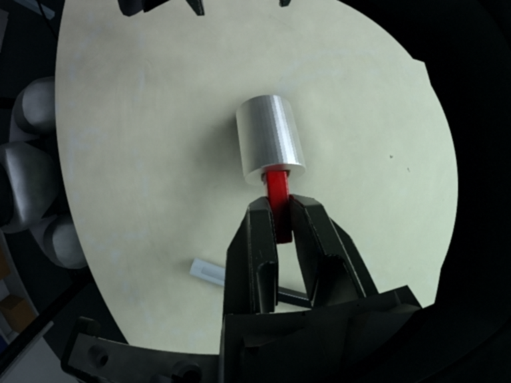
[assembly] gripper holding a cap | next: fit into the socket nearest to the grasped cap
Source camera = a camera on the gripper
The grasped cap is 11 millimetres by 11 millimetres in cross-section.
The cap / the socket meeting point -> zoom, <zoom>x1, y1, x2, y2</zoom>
<zoom>180, 130, 310, 260</zoom>
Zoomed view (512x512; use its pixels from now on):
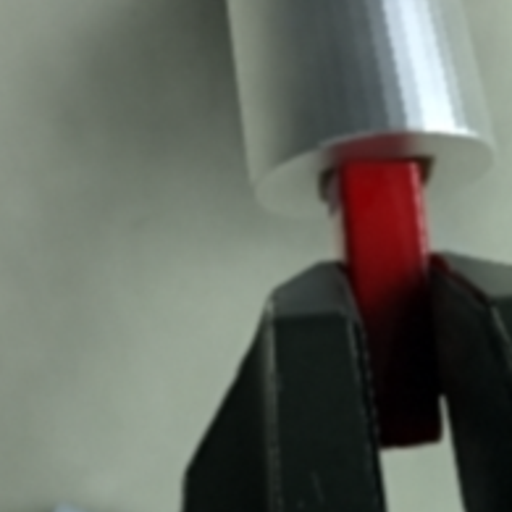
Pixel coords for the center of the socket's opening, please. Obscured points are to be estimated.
(375, 180)
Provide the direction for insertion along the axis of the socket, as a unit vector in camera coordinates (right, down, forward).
[-0.14, -0.95, 0.27]
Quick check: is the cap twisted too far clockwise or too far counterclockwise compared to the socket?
clockwise
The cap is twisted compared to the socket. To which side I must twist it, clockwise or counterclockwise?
Counterclockwise
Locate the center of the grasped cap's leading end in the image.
(371, 176)
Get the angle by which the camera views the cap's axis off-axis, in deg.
71°
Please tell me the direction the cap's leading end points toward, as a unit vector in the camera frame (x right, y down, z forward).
[-0.07, -0.96, 0.27]
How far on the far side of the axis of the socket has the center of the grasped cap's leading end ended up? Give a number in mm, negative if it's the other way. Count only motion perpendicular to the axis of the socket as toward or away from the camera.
-5
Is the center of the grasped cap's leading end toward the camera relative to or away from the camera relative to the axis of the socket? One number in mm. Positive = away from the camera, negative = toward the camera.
-5
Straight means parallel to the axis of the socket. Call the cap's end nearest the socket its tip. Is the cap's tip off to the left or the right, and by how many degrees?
The right, 4°
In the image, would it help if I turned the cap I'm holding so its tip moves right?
No
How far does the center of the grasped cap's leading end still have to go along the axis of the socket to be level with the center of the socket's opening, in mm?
1 mm
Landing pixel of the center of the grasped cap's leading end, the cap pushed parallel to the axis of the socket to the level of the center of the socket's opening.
(370, 168)
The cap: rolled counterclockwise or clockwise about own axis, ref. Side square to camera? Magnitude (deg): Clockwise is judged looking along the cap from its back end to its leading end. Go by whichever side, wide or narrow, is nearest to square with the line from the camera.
Clockwise, 14°
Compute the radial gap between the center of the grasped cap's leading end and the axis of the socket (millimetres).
5 mm
